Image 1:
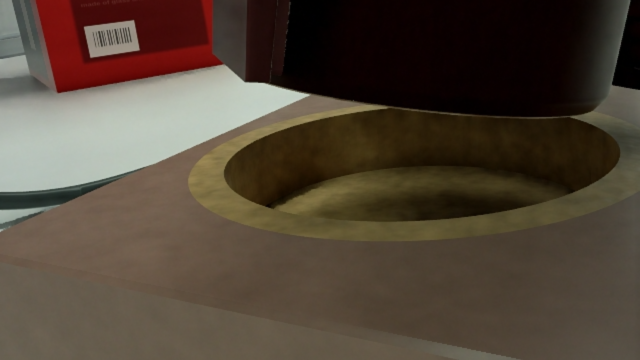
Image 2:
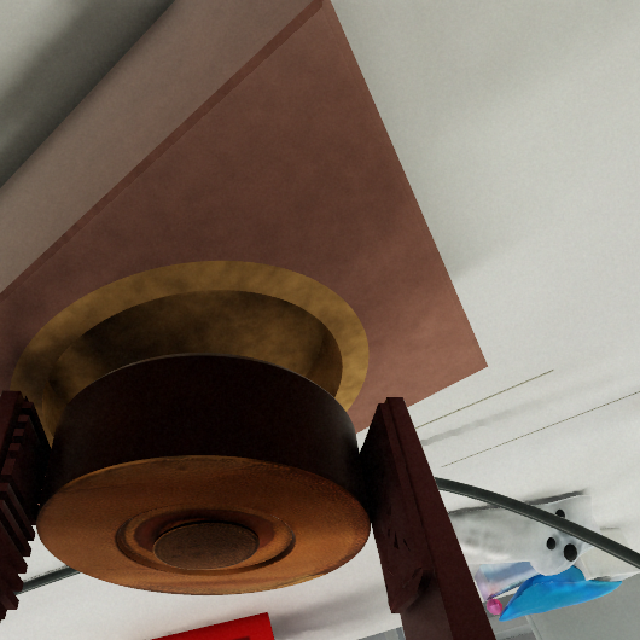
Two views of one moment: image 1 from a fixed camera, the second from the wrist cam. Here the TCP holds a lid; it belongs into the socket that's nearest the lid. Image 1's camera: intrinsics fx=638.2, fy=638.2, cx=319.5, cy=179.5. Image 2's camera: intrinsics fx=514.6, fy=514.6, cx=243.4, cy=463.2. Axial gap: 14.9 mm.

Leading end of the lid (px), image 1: (409,82)
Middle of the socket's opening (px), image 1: (412,147)
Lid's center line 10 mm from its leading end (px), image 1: (415,36)
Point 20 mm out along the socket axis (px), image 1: (407,59)
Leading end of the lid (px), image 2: (208,449)
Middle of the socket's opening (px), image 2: (199,407)
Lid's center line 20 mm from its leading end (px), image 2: (207,514)
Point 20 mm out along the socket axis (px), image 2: (212,465)
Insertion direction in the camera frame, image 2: [-0.21, -0.85, 0.48]
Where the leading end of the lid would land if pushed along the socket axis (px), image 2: (199,406)
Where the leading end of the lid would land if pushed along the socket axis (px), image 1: (413,148)
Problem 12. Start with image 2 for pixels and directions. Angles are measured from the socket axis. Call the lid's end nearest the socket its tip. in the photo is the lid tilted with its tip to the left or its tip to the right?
right
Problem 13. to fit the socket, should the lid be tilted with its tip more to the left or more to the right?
left
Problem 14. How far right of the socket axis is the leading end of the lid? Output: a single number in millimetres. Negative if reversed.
0.0
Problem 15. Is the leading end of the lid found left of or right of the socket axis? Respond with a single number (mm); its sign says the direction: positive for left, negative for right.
0.0
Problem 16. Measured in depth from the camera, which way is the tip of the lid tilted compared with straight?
Away from the camera
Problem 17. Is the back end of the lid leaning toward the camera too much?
Yes
